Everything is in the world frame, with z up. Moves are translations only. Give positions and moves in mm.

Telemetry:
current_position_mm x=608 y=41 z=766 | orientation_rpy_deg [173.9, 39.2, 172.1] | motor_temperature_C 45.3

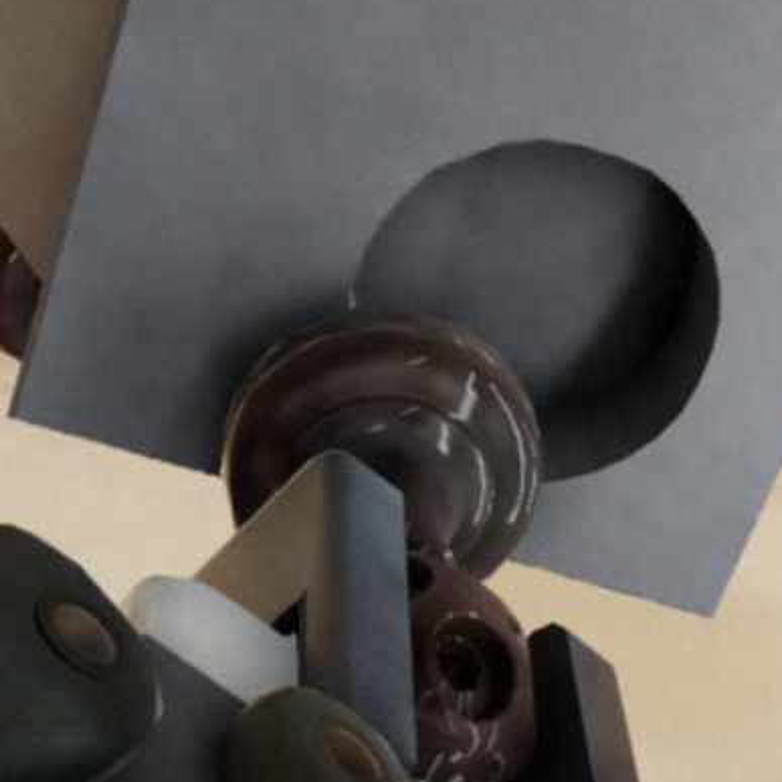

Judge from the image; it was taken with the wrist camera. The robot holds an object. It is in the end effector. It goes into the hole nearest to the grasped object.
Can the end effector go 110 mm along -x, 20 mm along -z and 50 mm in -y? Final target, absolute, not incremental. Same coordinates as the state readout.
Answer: x=498 y=-9 z=746
